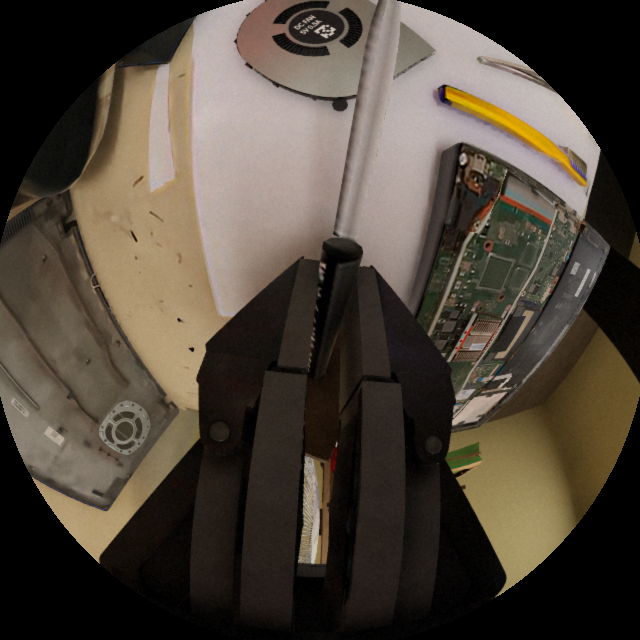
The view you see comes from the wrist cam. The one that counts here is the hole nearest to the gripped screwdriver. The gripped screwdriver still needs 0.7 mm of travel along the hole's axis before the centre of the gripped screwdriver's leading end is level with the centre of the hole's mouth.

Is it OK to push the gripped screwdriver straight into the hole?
Yes. It's lined up and straight, so slide it straight in.
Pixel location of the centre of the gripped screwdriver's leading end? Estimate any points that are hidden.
[315, 369]
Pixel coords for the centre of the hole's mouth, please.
[315, 369]
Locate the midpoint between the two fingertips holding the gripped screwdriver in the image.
[331, 297]
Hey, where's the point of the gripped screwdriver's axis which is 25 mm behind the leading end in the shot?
[321, 342]
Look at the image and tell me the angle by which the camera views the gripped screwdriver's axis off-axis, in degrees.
26.7°
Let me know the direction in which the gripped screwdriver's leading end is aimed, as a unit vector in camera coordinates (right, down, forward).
[-0.11, 0.62, 0.78]
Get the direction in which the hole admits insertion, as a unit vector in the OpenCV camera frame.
[-0.09, 0.60, 0.79]
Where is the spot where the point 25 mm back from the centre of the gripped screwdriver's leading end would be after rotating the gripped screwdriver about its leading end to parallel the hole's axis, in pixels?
[319, 343]
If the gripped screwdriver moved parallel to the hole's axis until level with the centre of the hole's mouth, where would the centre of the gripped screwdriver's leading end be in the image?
[315, 369]
